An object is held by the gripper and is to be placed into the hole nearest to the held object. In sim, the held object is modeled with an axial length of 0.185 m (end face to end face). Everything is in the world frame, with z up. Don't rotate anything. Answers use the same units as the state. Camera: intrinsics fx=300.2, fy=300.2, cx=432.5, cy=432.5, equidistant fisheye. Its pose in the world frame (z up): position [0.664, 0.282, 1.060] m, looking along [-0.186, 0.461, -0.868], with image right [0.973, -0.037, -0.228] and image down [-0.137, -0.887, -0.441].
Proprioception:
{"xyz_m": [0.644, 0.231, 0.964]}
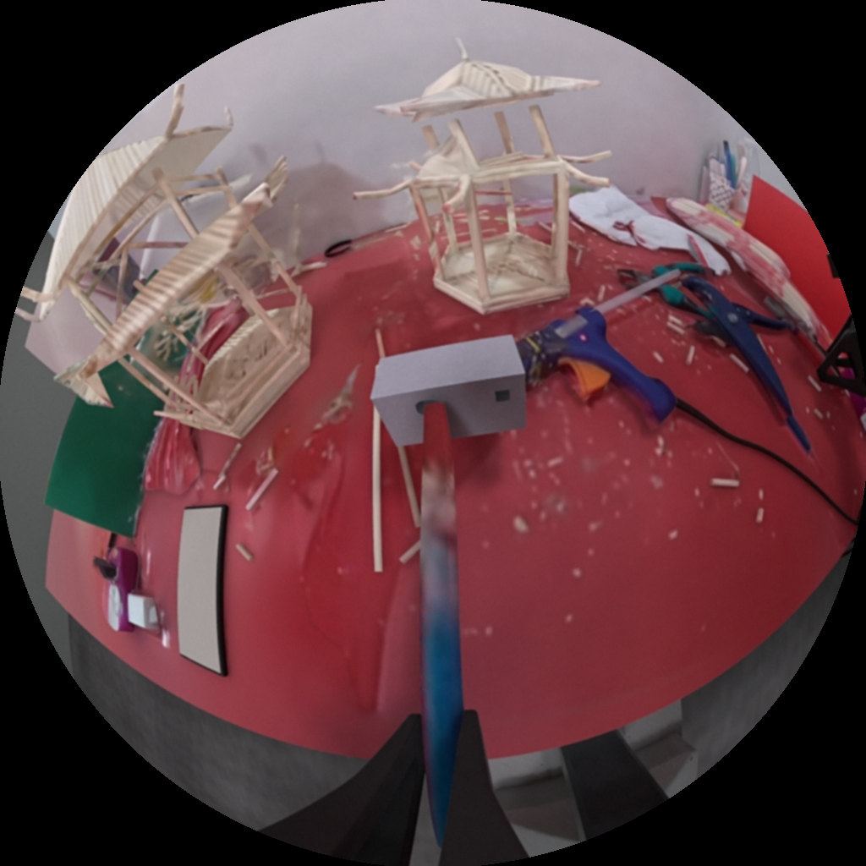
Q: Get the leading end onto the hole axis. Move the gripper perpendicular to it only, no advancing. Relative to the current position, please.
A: [-0.004, -0.001, -0.003]
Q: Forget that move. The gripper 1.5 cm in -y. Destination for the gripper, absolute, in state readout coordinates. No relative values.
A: [0.644, 0.216, 0.964]
